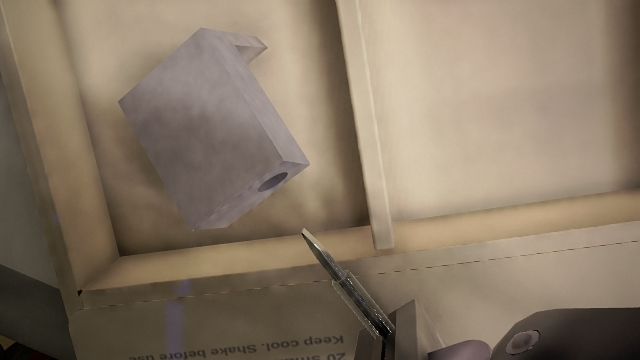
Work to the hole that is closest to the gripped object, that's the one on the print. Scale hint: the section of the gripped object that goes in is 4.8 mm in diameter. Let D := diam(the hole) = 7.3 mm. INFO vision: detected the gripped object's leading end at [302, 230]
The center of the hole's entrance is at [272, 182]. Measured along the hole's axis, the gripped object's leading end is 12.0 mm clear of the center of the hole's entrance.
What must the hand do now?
Tilt the gripped object's back end 7° to the left and 25° nearer to the camera, pivoting on its leading end. Then slide it straight in.
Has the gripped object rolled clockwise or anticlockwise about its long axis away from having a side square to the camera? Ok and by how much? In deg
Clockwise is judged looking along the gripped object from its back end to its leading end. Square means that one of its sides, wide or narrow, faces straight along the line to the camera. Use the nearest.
Anticlockwise, 21°
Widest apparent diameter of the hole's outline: 35 px
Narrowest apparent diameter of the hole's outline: 9 px
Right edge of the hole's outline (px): [287, 173]
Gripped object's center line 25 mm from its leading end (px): [373, 318]
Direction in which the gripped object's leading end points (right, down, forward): [-0.60, -0.77, -0.22]
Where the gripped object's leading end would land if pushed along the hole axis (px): [272, 182]
